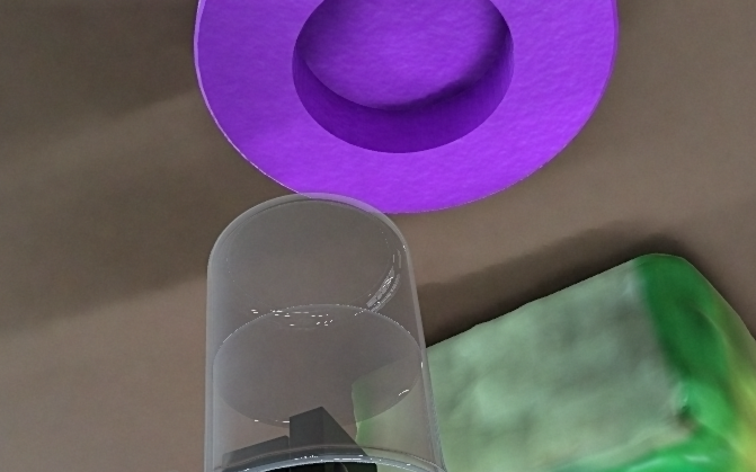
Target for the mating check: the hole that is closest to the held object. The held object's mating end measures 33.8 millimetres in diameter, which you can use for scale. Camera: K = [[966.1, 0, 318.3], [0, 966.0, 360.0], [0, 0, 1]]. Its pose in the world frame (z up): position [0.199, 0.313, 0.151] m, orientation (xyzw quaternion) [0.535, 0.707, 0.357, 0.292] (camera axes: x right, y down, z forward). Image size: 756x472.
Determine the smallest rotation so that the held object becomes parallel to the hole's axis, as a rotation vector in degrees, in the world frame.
[4, 3, 0]

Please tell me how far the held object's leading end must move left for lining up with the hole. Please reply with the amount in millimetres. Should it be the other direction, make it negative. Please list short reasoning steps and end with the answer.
Leading end at [309, 256], hole at [402, 70]
Gap along the axis ≈ 17.5 mm
Pushed straight in, it lands at [312, 182]
Its miss has a component of 87.9 px left
Scale that way ≈ 5.98 px/mm
Offset = 87.9 / 5.98 = 14.7 mm
=> -14.7

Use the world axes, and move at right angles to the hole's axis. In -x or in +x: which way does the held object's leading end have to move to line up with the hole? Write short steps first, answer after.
Move right ≈ 14.7 mm, along [-0.28, 0.96, 0.00]
Move away from the camera ≈ -24.5 mm, along [0.96, 0.28, 0.00]
x: 14.7 × -0.28 + -24.5 × 0.96 = -27.6 mm
=> -x

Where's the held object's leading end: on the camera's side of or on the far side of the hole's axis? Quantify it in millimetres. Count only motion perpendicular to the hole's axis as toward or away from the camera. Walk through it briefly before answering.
Leading end at [309, 256], hole at [402, 70]
Gap along the axis ≈ 17.5 mm
Pushed straight in, it lands at [312, 182]
Its miss has a component of 112.4 px away from the camera
Scale that way ≈ 4.6 px/mm
Offset = 112.4 / 4.6 = 24.4 mm
=> Far side, 24.4 mm

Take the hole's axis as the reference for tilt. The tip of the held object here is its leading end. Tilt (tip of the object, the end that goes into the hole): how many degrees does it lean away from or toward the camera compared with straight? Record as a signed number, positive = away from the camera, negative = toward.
2°

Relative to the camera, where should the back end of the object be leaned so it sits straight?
Away from the camera

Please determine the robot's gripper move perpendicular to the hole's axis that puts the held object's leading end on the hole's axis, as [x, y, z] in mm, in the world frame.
[-27.6, 7.4, 0.0]

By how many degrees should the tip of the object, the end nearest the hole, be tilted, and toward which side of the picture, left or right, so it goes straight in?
5° to the right

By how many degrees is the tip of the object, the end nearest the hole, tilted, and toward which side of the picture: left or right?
5° to the left

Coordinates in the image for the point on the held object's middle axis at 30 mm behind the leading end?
[319, 404]

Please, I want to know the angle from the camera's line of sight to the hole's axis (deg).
38 degrees

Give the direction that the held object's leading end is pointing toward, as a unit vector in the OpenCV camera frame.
[-0.06, -0.80, 0.60]

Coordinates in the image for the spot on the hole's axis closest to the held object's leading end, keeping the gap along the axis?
[404, 147]

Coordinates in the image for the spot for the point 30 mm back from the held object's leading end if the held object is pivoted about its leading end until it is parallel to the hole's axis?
[301, 408]
